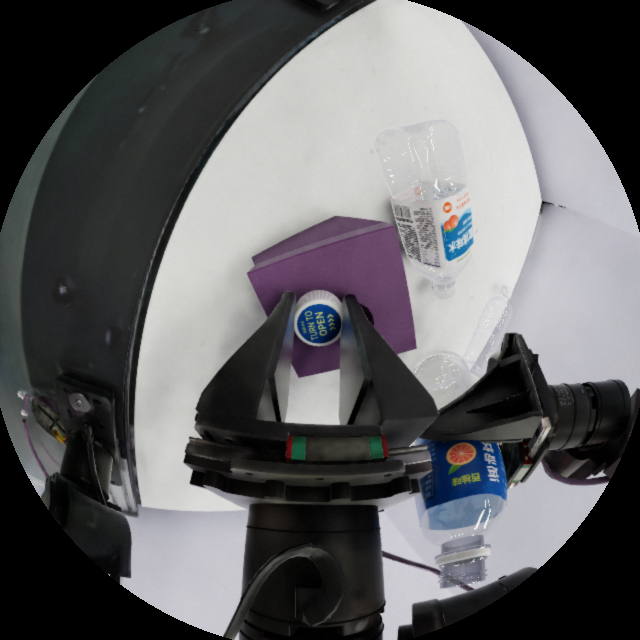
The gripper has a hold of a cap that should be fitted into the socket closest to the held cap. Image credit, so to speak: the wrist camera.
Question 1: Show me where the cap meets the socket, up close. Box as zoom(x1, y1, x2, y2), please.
zoom(240, 200, 440, 400)
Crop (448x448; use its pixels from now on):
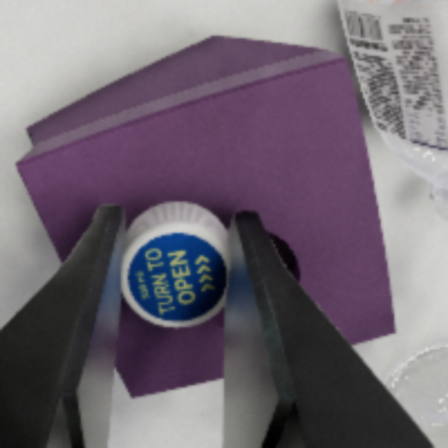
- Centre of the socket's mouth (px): (241, 280)
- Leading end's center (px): (176, 253)
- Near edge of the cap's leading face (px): (174, 201)
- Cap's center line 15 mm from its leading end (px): (177, 277)
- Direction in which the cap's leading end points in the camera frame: [-0.02, -0.43, 0.90]
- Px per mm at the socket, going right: 3.4
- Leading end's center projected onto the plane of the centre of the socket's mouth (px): (177, 248)
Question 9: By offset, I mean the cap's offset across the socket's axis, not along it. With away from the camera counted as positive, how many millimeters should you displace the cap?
11 mm
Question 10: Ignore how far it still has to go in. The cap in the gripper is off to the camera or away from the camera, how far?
To the camera, 11 mm.
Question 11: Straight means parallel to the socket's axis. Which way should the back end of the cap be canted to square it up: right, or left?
It should be canted left.
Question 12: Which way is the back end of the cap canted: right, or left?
It's canted right.
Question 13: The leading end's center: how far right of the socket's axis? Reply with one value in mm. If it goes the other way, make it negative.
-18
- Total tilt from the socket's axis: 4.8°
